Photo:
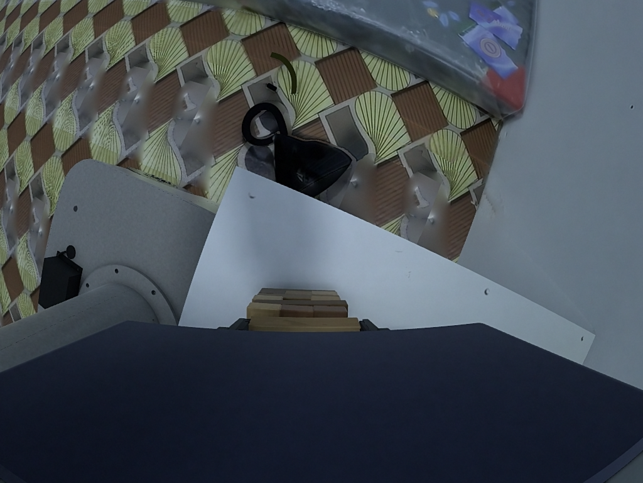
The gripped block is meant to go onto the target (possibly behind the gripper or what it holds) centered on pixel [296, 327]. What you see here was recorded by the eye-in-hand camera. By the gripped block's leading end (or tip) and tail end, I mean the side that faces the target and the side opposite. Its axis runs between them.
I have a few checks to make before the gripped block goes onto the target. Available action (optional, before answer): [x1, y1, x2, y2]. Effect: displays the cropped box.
[220, 230, 390, 400]
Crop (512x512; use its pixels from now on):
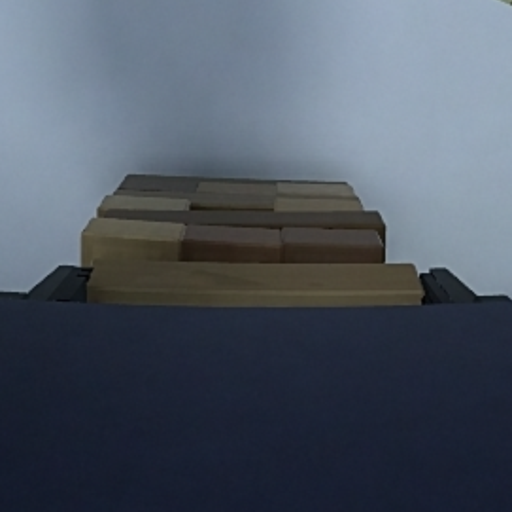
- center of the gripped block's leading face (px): (252, 308)
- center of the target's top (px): (229, 292)
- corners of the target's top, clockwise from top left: (178, 239), (283, 244), (279, 342), (177, 338)
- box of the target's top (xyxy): [177, 239, 283, 342]
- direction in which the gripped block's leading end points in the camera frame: [-0.05, -0.20, 0.98]
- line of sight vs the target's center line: 20 degrees
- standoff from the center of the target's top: 8 mm
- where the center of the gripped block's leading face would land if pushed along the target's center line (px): (253, 296)
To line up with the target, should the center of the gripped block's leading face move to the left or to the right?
left
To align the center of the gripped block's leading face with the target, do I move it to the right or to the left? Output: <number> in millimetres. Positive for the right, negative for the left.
-5
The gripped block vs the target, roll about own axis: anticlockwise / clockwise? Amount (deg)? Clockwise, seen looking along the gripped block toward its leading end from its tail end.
1 degree anticlockwise
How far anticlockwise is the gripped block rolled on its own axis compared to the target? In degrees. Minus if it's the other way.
1
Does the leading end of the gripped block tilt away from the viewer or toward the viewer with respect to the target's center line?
toward
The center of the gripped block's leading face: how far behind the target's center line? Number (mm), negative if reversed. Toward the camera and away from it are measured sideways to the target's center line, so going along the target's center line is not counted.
0
